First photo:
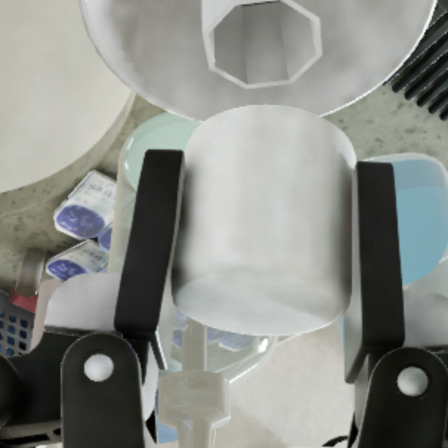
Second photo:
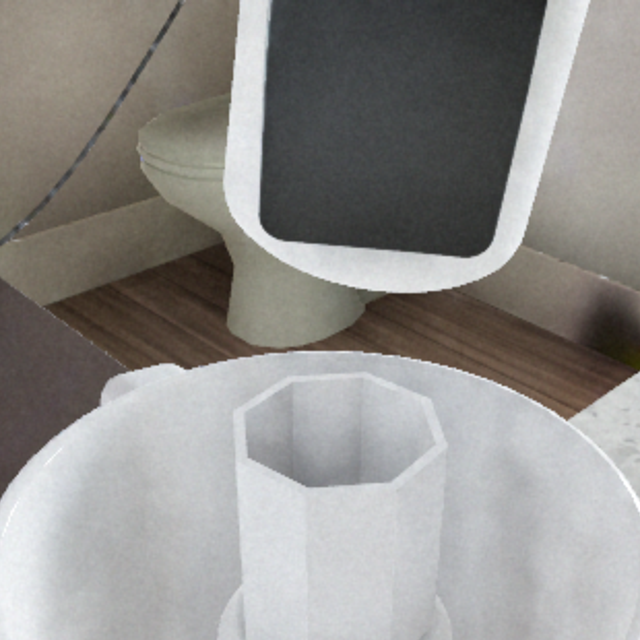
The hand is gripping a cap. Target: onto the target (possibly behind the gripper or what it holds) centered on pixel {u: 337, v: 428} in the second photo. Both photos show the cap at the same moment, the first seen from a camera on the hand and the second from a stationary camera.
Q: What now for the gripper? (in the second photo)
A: Tilt the cap's tail end 7.2 degrees left and 7.5 degrees to the far side, pivoting on its leading end. Move the cap 3.9 mm left. Then slide it straight on.
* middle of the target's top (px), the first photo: (263, 43)
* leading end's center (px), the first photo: (271, 152)
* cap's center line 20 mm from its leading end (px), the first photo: (264, 238)
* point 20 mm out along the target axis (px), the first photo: (269, 103)
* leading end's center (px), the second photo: (373, 212)
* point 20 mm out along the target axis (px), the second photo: (338, 291)
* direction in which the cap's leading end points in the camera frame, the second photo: [-0.15, 0.77, 0.62]
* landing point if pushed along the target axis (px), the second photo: (367, 430)
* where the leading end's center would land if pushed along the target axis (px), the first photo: (261, 56)
